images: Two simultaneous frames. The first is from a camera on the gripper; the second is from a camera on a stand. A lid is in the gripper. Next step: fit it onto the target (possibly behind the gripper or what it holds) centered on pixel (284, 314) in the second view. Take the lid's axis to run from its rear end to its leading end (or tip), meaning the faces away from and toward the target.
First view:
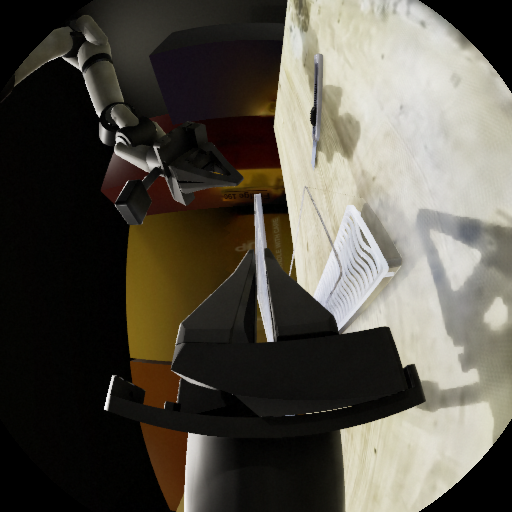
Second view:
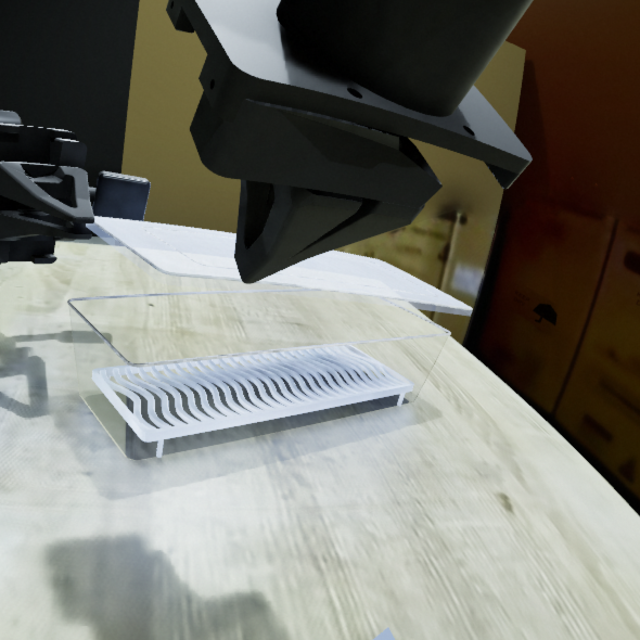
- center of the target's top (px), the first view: [296, 301]
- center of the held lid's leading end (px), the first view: [272, 308]
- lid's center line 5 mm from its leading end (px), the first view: [268, 308]
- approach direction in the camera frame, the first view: [1.00, -0.07, 0.03]
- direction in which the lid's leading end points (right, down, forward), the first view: [0.99, -0.09, -0.08]
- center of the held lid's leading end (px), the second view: [307, 270]
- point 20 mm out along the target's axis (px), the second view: [290, 286]
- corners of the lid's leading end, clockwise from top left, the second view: [82, 224], [378, 265], [472, 316], [161, 284]
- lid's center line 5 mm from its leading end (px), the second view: [310, 263]
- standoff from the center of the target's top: 31.5 mm
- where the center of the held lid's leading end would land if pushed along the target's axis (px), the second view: [299, 314]
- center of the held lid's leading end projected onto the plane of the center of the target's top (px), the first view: [295, 305]
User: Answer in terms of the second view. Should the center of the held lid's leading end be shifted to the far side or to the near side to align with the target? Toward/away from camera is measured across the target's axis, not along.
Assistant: near side
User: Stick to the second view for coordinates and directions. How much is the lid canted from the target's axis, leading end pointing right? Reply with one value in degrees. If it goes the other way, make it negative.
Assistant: -6
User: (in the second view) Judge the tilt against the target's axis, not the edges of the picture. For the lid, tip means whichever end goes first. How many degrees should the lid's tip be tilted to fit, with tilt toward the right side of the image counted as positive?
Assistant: 6°
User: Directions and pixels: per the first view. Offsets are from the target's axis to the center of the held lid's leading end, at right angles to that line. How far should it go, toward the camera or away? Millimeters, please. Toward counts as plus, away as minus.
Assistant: +12.1 mm
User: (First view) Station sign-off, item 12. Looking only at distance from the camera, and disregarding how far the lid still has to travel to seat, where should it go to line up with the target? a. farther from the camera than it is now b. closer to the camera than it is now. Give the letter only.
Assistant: b
